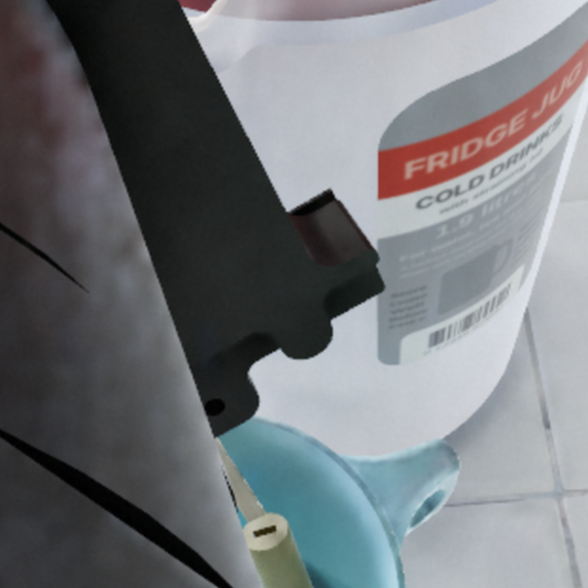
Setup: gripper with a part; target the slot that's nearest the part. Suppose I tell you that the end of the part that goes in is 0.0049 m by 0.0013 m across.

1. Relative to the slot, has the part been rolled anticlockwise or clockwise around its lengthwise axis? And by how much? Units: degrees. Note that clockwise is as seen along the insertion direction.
Can't tell exactly from this view: somewhere between 22 deg clockwise and 9 deg anticlockwise. A closer look or another angle would help.

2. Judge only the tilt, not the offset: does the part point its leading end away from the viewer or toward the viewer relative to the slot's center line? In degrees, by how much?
11 deg toward

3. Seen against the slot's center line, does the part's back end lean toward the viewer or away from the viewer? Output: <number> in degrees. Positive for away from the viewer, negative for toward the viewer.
+11

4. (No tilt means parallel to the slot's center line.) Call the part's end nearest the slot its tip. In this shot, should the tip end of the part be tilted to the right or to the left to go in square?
It should be tilted to the left.

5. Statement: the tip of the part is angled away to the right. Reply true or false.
true

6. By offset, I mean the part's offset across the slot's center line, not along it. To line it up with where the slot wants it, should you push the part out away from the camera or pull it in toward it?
Pull in

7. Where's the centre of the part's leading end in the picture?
(256, 517)

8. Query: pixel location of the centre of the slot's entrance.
(264, 531)

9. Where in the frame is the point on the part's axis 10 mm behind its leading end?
(236, 486)

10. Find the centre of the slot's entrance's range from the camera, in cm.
22.4 cm

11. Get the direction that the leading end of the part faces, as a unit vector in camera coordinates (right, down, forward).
[0.46, 0.76, 0.46]

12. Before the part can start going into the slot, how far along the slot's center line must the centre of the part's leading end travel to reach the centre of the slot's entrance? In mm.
3.5 mm

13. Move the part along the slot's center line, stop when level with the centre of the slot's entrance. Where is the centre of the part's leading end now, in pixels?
(260, 526)

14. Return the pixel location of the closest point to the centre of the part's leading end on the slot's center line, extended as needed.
(260, 521)
